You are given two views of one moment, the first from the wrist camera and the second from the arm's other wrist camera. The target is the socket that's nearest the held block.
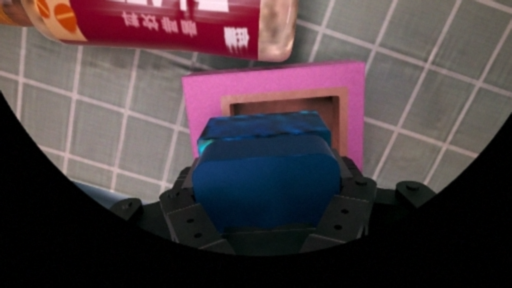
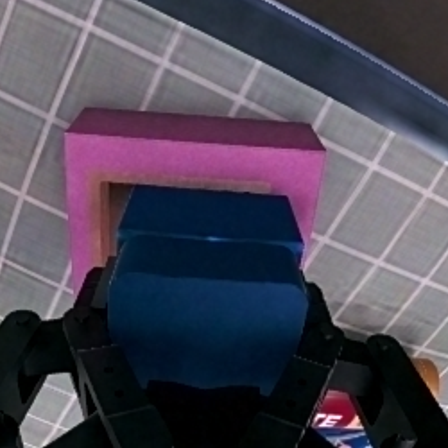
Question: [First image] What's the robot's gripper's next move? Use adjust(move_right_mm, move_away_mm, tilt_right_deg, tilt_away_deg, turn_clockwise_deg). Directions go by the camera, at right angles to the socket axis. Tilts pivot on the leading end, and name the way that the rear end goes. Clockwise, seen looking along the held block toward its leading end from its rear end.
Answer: adjust(13.5, -3.9, -1, -3, 0)
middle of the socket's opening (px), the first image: [286, 151]
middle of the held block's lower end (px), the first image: [266, 163]
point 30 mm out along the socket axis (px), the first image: [290, 169]
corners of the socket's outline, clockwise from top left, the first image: [229, 103], [339, 95], [339, 195], [239, 201]
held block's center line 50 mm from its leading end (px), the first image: [268, 207]
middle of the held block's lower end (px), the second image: [205, 256]
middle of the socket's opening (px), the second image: [174, 253]
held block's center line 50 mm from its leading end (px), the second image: [203, 332]
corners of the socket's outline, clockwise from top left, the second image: [99, 180], [257, 192], [240, 312], [103, 302]
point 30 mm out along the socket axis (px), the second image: [170, 295]
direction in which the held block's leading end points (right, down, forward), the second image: [0.01, -0.27, 0.96]
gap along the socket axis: 7 mm
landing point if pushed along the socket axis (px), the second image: [205, 247]
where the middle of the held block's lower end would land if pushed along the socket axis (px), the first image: [266, 159]
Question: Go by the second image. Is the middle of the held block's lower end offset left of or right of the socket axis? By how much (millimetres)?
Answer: right, 13 mm
